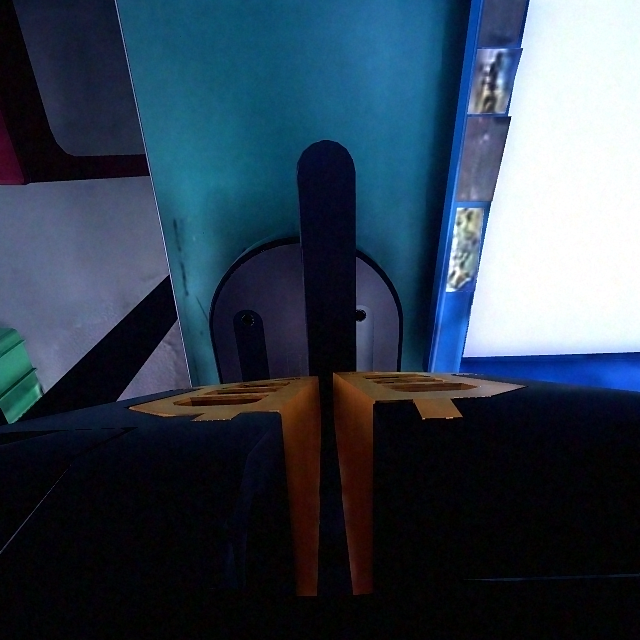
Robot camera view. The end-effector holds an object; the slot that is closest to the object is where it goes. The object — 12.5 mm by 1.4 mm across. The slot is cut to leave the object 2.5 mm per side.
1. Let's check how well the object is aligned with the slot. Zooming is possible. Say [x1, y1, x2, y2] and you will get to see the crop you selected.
[230, 420, 450, 640]
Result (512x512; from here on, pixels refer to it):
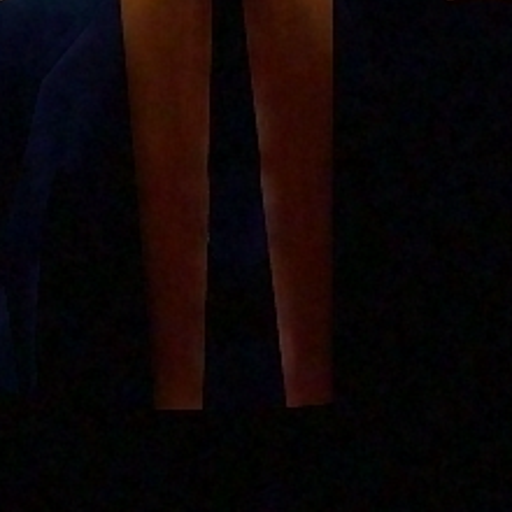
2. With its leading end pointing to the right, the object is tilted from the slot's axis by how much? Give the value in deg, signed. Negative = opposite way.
1
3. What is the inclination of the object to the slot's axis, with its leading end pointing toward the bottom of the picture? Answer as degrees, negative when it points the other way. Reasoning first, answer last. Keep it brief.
Leading end at (252, 260)
30 mm back along its center line: (247, 100)
If it were straight, that would be at (253, 213)
The difference has a component of 120.7 px toward the top of the picture
At about 8.85 px/mm, that's 120.7 / 8.85 = 13.6 mm
Its rear end leans asin(13.6 / 30) = 27° that way, so its leading end points toward the bottom of the picture
Answer: 27
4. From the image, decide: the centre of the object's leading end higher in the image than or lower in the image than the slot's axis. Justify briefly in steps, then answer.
Leading end at (252, 260), slot at (257, 311)
Gap along the axis ≈ 11.1 mm
Pushed straight in, it lands at (252, 273)
Its miss has a component of 38.4 px toward the top of the picture
Scale that way ≈ 7.8 px/mm
Offset = 38.4 / 7.8 = 4.9 mm
Answer: Higher
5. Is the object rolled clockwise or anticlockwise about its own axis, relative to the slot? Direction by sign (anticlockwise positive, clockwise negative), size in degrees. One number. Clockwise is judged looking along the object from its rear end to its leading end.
14
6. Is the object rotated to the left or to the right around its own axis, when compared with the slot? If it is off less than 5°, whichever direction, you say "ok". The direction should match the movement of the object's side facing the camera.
Right
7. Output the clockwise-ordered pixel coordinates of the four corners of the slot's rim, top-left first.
(197, 288), (314, 284), (318, 335), (198, 339)
